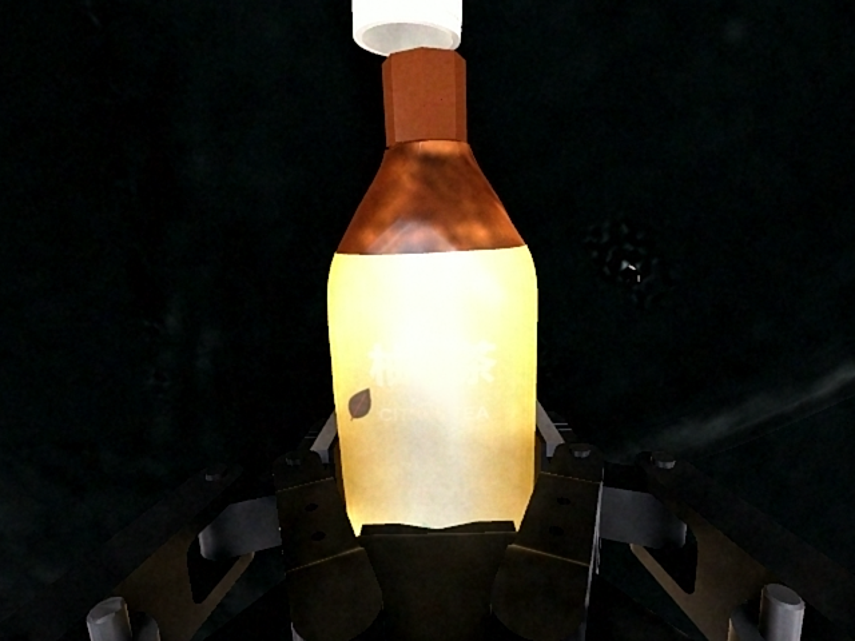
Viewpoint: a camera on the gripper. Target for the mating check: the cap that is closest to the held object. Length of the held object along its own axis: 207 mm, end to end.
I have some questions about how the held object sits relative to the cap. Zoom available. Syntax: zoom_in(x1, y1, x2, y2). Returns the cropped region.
zoom_in(220, 0, 660, 440)
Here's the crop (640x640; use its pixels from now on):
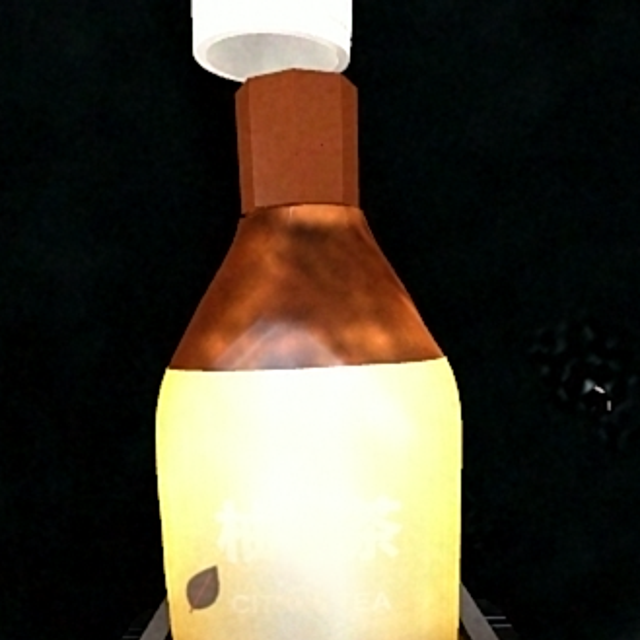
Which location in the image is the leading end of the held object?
(295, 91)
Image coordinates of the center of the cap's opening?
(271, 60)
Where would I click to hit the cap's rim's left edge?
(204, 57)
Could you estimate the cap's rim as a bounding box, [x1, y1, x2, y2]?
[204, 33, 337, 82]
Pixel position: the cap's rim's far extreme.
(272, 82)
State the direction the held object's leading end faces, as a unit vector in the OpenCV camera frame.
[-0.04, -0.97, -0.25]
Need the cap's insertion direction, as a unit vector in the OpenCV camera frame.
[0.02, -0.96, -0.26]
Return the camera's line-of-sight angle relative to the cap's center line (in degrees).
72°
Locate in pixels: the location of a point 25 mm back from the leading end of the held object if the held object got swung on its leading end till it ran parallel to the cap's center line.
(293, 229)
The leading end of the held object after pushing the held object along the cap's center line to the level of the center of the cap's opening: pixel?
(296, 64)
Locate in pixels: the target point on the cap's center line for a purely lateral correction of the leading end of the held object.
(271, 87)
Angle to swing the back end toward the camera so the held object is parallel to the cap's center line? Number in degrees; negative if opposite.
-1
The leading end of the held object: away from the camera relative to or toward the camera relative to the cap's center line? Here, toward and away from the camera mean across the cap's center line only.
Away
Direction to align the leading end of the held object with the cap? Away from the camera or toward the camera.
Toward
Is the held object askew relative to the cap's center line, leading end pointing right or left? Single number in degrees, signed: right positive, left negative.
-4
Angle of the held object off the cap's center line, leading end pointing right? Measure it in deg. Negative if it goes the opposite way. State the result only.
-4
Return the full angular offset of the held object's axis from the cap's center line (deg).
4°
